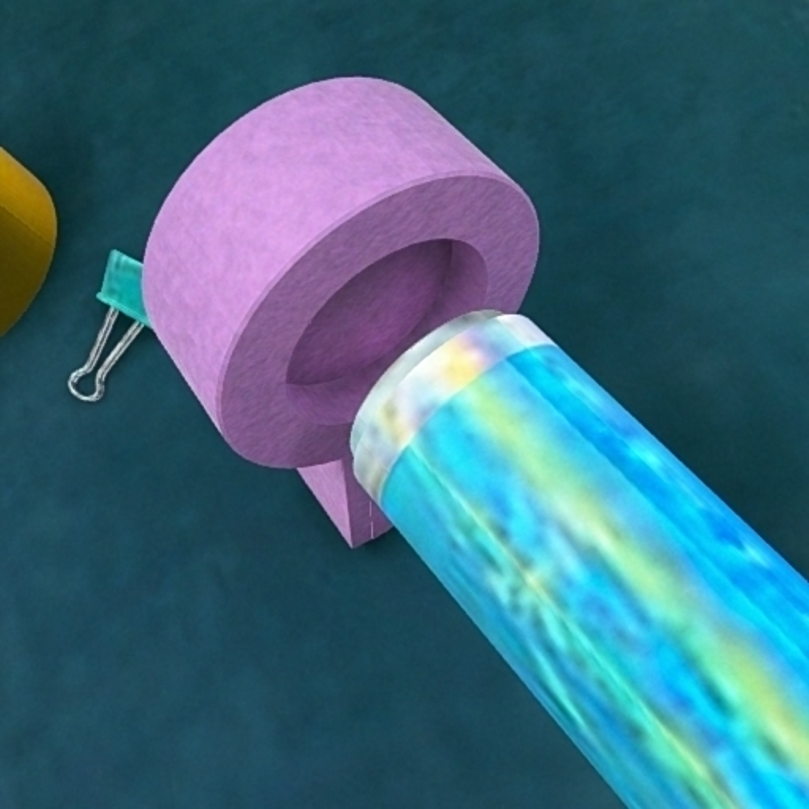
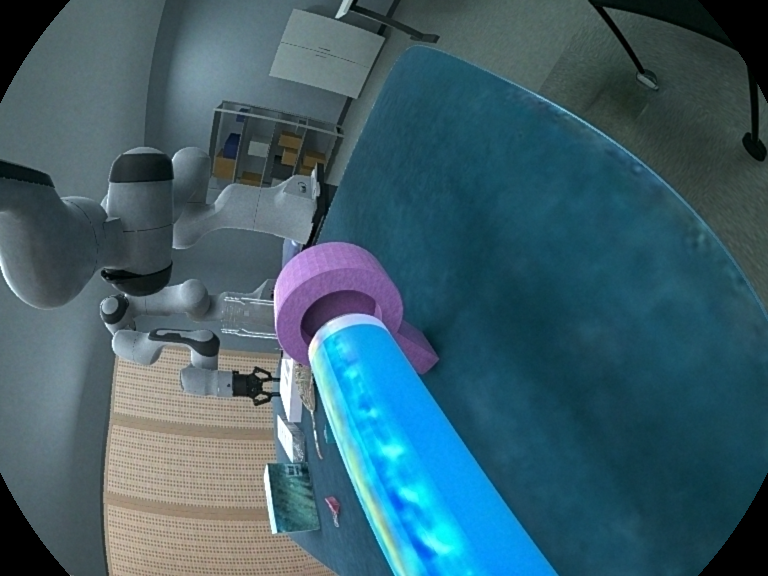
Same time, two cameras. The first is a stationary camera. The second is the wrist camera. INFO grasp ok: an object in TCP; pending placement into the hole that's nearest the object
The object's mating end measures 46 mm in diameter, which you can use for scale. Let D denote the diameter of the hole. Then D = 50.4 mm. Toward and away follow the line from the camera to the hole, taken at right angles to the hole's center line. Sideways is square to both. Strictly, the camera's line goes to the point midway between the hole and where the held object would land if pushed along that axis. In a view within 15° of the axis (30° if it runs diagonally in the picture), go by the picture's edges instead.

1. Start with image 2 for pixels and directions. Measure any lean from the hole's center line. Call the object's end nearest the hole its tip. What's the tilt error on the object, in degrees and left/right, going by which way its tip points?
4° left
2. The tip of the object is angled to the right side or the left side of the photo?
It is angled to the left side.
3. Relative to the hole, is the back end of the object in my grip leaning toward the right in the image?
Yes
